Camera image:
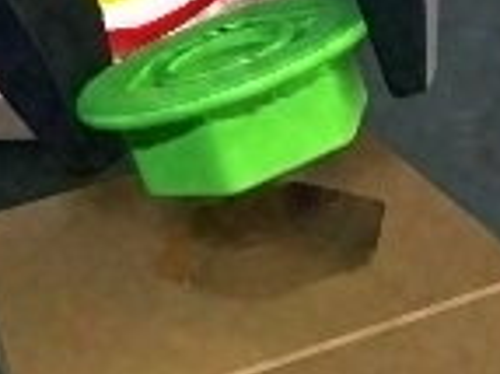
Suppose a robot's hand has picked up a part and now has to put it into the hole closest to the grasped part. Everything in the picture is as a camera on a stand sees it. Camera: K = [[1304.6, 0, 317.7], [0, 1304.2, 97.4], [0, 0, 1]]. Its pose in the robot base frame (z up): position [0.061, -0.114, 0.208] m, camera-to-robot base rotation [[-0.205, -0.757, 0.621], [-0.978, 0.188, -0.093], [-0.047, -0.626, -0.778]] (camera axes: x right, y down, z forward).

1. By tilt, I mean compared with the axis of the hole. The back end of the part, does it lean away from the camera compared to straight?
Yes

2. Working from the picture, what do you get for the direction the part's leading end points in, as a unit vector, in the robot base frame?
[-0.58, -0.17, -0.80]

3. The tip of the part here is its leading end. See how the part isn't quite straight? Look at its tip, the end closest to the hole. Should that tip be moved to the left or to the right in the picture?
Left

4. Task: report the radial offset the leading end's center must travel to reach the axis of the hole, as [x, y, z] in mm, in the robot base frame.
[1.4, 0.4, -0.8]

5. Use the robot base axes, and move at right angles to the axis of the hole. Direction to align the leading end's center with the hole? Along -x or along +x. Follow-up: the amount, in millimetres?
+x, 1.4 mm

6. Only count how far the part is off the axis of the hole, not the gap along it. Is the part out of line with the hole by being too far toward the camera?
Yes

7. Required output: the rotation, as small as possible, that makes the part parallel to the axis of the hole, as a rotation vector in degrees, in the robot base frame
[8, -6, -5]
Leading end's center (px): (260, 146)
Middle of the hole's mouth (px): (272, 237)
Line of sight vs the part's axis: 72.7 degrees
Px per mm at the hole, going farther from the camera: 4.0
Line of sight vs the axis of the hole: 62.7 degrees
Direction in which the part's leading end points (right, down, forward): [0.32, 0.91, 0.28]
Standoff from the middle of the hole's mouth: 12.2 mm
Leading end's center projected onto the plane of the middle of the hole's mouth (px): (277, 242)
